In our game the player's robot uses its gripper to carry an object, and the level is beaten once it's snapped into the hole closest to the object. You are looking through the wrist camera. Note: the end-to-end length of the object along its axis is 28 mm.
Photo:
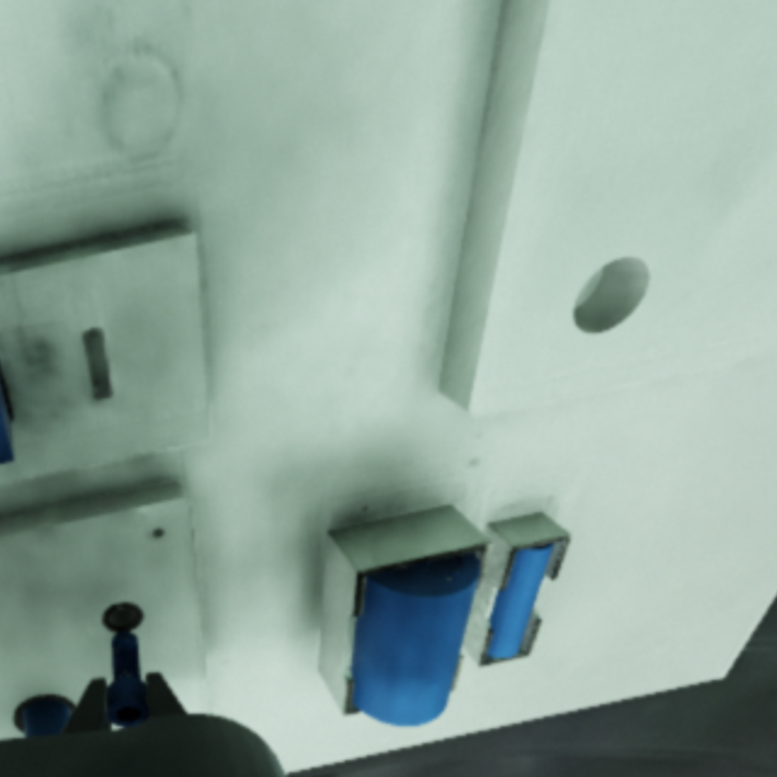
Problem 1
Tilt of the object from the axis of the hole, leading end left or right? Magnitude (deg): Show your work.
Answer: Leading end at x=124, y=639
20 mm back along its center line: x=127, y=691
If it were straight, that would be at x=136, y=690
The difference has a component of 9.3 px left
At about 3.58 px/mm, that's 9.3 / 3.58 = 2.6 mm
Its rear end leans asin(2.6 / 20) = 7° that way, so its leading end points right
Answer: 7° right
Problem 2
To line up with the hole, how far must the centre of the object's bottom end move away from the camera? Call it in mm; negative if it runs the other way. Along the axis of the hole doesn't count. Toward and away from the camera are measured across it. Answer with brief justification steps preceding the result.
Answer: Leading end at x=124, y=639, hole at x=122, y=617
Gap along the axis ≈ 4.5 mm
Pushed straight in, it lands at x=122, y=629
Its miss has a component of 10.9 px away from the camera
Scale that way ≈ 2.33 px/mm
Offset = 10.9 / 2.33 = 4.7 mm
Answer: -4.7
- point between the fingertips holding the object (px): x=123, y=689
